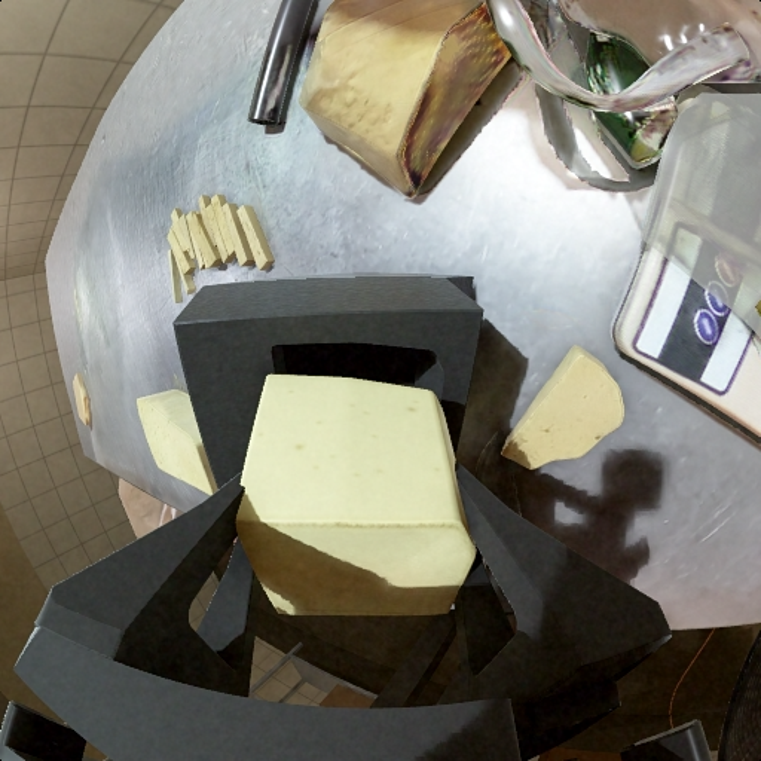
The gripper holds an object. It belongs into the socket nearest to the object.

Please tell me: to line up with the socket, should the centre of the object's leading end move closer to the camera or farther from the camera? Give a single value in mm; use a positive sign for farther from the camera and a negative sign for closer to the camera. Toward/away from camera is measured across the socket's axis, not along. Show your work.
Leading end at (357, 433), socket at (362, 401)
Gap along the axis ≈ 9.5 mm
Pushed straight in, it lands at (354, 418)
Its miss has a component of 14.6 px farther from the camera
Scale that way ≈ 2.11 px/mm
Offset = 14.6 / 2.11 = 6.9 mm
Answer: -6.9

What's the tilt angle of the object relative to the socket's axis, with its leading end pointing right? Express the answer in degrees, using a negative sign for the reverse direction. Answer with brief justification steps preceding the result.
Leading end at (357, 433)
50 mm back along its center line: (353, 548)
If it were straight, that would be at (383, 548)
The difference has a component of 28.6 px left
At about 3.72 px/mm, that's 28.6 / 3.72 = 7.7 mm
Its tail end leans asin(7.7 / 50) = 9° that way, so its leading end points right
Answer: 9

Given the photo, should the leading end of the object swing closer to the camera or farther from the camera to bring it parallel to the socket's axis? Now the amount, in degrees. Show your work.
If it were straight, the object would be seen about 40° from end-on
It's seen about 38° from end-on
Its tail end leans 40 - 38 = 2° closer to the camera, so its leading end points farther from the camera
Answer: closer, 2°
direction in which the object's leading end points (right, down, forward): [-0.02, -0.50, 0.87]
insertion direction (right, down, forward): [-0.18, -0.51, 0.84]
